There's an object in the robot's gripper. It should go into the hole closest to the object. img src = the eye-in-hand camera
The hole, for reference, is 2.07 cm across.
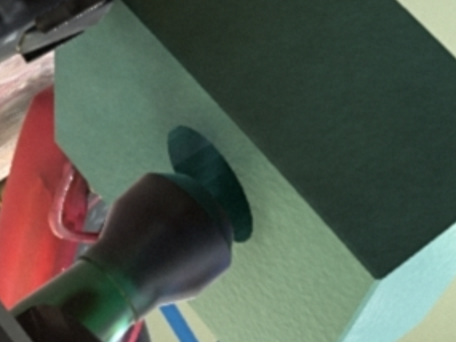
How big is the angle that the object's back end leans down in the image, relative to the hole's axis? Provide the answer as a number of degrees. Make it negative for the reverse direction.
7.4

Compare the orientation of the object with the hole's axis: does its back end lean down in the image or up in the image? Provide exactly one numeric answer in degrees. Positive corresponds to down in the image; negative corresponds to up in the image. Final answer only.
7.4
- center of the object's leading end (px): [201, 208]
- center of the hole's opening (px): [209, 184]
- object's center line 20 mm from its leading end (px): [105, 292]
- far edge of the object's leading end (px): [185, 218]
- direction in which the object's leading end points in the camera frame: [0.73, -0.61, 0.31]
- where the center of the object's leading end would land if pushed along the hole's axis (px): [218, 197]
